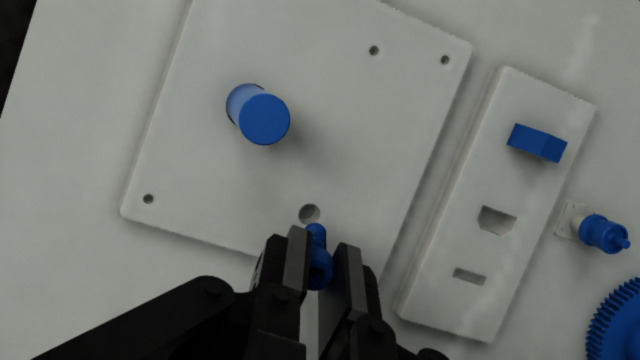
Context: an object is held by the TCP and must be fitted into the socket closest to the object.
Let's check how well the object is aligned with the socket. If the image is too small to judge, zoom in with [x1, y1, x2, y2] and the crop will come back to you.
[260, 180, 370, 290]
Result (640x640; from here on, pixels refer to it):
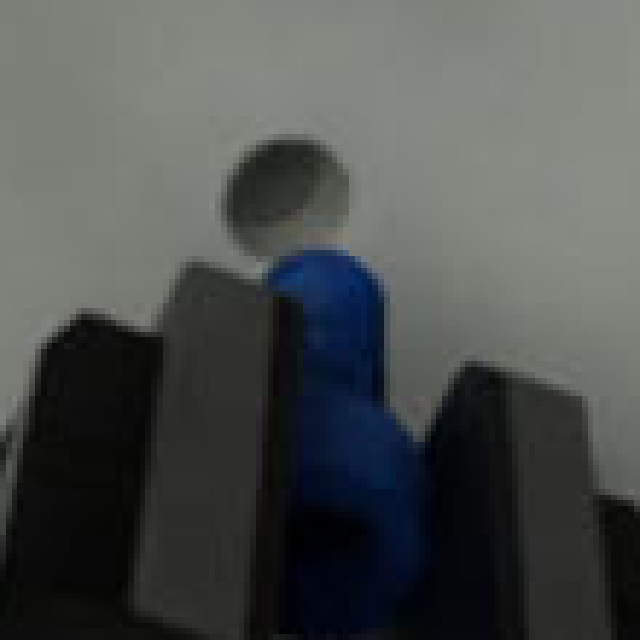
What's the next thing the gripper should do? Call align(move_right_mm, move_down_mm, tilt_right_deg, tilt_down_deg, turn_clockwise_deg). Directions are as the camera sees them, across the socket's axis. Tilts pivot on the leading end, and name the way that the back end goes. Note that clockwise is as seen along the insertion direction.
align(1.5, -1.7, 13, -13, 0)
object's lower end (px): (321, 301)
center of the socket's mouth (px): (288, 202)
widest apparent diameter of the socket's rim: 129 px
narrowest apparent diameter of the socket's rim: 120 px
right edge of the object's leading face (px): (386, 304)
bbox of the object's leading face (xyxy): [258, 246, 385, 354]
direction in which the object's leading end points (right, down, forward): [0.00, -0.44, 0.90]
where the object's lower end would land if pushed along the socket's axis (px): (267, 227)
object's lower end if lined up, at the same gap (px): (344, 273)
